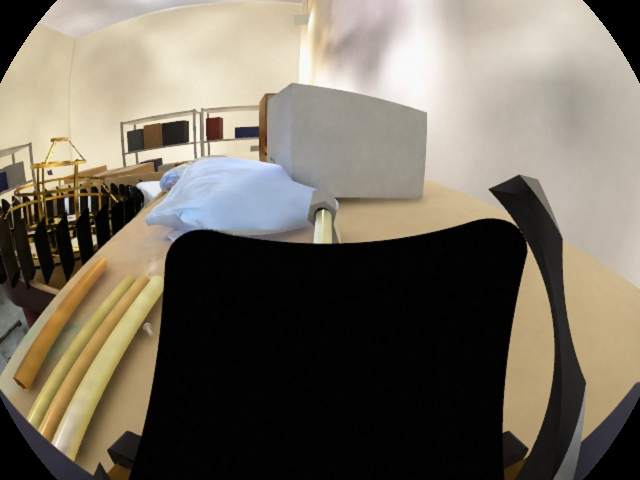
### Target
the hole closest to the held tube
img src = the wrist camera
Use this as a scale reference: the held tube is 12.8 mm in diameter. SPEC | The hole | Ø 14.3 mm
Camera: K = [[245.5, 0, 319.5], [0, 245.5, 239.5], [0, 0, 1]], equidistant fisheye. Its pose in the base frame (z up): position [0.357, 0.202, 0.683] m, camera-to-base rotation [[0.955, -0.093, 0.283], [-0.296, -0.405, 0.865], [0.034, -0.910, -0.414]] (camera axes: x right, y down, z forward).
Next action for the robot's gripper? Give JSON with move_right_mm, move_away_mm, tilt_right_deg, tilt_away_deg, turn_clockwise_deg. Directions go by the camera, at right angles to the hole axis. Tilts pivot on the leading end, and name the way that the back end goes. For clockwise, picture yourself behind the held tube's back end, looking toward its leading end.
{"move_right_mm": -1.6, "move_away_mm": -0.1, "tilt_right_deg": 1, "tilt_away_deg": -9, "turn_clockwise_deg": 0}
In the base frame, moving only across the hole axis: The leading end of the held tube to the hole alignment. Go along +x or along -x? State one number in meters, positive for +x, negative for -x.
-0.0015
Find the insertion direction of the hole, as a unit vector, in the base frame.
[0.31, 0.95, 0.00]
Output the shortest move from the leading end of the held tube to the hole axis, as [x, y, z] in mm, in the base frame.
[-1.5, 0.5, 0.1]
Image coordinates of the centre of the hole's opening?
(321, 215)
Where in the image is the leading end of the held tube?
(323, 216)
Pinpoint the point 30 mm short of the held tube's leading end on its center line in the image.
(322, 236)
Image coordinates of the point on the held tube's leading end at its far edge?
(323, 223)
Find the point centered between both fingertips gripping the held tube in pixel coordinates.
(315, 377)
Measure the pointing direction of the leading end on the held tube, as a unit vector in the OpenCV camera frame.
[0.03, -0.55, 0.83]
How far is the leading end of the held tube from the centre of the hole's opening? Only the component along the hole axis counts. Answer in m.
Unclear at this size: about 0.0000 to 0.0090 m. A closer look would settle it.
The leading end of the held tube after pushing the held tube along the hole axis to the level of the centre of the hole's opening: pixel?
(323, 215)
